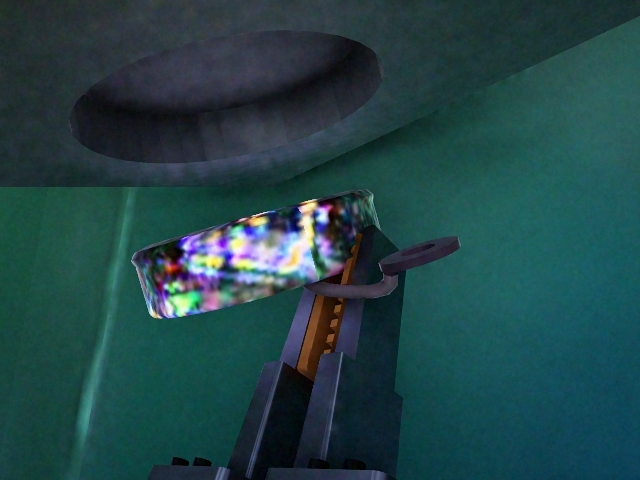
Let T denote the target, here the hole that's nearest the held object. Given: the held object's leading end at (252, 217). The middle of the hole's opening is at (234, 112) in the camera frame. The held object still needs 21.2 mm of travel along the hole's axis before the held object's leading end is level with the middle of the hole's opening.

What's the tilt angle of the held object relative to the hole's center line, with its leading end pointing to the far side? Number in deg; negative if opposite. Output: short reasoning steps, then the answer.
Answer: If it were straight, the held object would be seen about 80° from end-on
It's seen about 89° from end-on
Its rear end leans 89 - 80 = 9° to the far side, so its leading end points to the near side
So: -9
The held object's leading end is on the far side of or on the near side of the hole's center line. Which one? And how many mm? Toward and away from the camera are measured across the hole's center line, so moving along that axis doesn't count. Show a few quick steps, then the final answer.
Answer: Leading end at (252, 217), hole at (234, 112)
Gap along the axis ≈ 21.2 mm
Pushed straight in, it lands at (237, 151)
Its miss has a component of 39.1 px to the far side
Scale that way ≈ 1.17 px/mm
Offset = 39.1 / 1.17 = 33.4 mm
So: Far side, 33.4 mm
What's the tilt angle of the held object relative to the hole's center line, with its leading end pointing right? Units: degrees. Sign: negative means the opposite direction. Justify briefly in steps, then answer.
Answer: Leading end at (252, 217)
20 mm back along its center line: (270, 280)
If it were straight, that would be at (266, 281)
The difference has a component of 3.5 px right
At about 3.29 px/mm, that's 3.5 / 3.29 = 1.1 mm
Its rear end leans asin(1.1 / 20) = 3° that way, so its leading end points left
So: -3
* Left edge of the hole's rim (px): (78, 142)
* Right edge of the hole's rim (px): (381, 83)
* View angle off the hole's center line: 69°
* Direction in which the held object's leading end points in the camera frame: [-0.26, -0.96, -0.06]
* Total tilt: 10°
